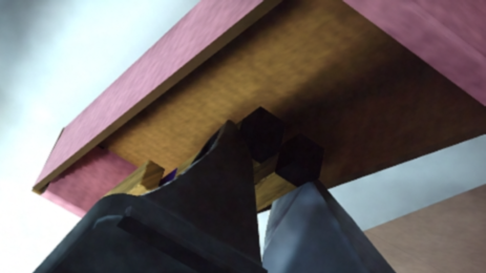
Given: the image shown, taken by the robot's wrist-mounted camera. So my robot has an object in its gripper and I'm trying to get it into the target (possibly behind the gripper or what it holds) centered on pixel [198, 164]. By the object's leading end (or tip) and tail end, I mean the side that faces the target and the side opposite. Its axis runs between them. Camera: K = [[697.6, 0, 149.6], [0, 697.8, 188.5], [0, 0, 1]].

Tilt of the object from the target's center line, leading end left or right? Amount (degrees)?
3 degrees left
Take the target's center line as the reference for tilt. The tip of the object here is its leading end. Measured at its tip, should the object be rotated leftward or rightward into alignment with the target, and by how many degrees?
Rightward, 3°
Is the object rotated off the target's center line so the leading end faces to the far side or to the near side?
Far side
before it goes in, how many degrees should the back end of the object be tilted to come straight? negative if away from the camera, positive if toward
-8°
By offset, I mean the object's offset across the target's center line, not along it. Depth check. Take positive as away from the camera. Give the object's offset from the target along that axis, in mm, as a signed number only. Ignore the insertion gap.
+2.4
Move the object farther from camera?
No
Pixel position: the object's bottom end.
(186, 197)
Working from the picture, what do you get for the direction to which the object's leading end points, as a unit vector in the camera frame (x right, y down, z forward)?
[0.29, -0.80, 0.53]
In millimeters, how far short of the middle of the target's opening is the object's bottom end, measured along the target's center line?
10.2 mm
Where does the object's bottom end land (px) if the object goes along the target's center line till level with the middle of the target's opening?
(198, 168)
